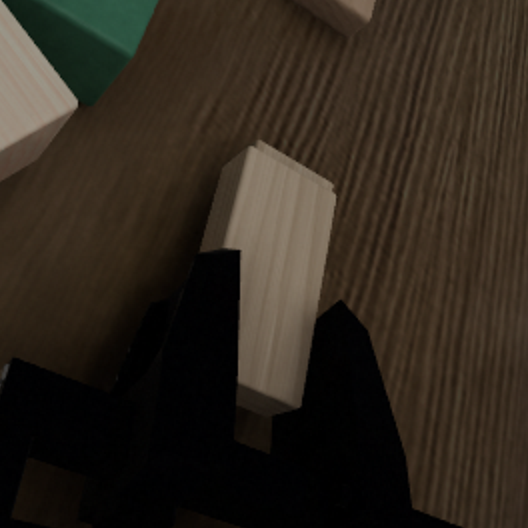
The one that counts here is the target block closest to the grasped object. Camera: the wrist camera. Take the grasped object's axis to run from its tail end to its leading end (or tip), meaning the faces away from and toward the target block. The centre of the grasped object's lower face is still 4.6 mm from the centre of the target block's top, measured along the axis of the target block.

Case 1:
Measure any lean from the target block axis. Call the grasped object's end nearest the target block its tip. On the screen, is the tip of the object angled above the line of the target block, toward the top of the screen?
No
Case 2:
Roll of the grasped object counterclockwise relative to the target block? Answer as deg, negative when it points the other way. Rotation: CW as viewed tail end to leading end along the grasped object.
0.9
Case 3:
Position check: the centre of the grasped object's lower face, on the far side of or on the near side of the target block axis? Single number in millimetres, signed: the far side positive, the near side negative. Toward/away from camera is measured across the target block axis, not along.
-18.5
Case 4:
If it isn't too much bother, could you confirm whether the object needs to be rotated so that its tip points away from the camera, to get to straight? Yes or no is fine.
Yes
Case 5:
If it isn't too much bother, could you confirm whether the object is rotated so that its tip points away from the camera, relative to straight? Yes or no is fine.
No
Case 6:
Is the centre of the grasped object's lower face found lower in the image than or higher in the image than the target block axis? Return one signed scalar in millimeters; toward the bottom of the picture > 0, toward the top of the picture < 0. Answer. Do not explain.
5.0
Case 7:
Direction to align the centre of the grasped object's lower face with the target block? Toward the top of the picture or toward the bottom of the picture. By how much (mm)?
Up, 5.0 mm
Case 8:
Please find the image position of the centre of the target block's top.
(276, 246)
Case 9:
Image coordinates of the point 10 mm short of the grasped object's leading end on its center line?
(265, 273)
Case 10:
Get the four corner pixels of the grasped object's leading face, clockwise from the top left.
(221, 166), (306, 213), (266, 418), (163, 376)
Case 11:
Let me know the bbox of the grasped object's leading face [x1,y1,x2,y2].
[163, 166, 306, 418]
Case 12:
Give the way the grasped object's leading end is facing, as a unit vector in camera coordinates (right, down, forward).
[-0.54, 0.35, 0.77]
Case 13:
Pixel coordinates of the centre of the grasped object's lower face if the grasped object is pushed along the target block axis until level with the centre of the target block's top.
(233, 290)
